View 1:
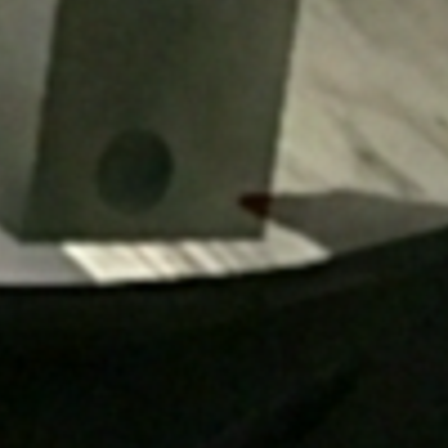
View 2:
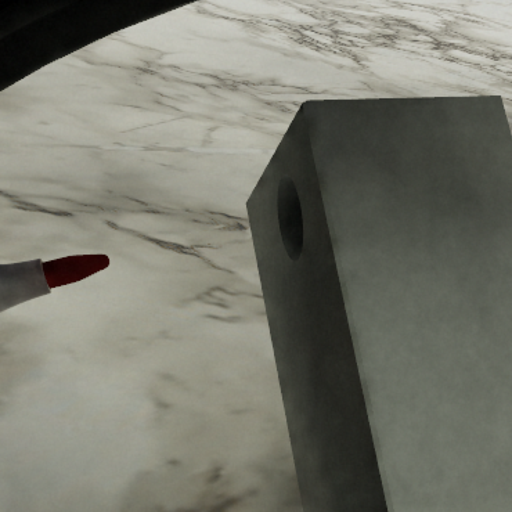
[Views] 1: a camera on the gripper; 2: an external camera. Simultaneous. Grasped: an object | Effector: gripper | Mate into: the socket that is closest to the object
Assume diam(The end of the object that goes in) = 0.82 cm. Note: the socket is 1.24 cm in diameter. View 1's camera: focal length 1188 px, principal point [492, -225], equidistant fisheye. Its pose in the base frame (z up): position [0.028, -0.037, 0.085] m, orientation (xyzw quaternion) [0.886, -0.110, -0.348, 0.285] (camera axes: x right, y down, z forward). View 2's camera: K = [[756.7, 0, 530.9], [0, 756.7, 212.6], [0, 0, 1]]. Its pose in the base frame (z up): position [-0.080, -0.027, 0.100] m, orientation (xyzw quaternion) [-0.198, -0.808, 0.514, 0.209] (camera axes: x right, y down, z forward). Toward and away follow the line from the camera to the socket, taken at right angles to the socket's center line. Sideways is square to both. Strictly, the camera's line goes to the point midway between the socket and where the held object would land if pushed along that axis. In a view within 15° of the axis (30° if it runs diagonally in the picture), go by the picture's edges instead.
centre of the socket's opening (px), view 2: [289, 217]
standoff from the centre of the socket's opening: 23 mm
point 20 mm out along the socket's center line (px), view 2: [132, 234]

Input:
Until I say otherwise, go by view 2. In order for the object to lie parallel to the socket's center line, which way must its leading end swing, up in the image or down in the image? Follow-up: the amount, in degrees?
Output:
down, 8°
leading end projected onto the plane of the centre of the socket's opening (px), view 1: [143, 154]
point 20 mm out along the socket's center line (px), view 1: [217, 214]
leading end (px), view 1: [240, 200]
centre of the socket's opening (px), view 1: [135, 172]
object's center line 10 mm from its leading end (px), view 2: [17, 283]

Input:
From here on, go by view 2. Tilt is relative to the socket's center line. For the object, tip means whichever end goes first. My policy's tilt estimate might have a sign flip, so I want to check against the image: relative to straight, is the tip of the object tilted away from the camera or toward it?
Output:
The tip is tilted toward the camera.
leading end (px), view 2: [109, 259]

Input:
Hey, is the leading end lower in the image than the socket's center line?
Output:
yes
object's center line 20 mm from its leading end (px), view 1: [366, 226]
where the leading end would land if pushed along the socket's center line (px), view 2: [291, 237]
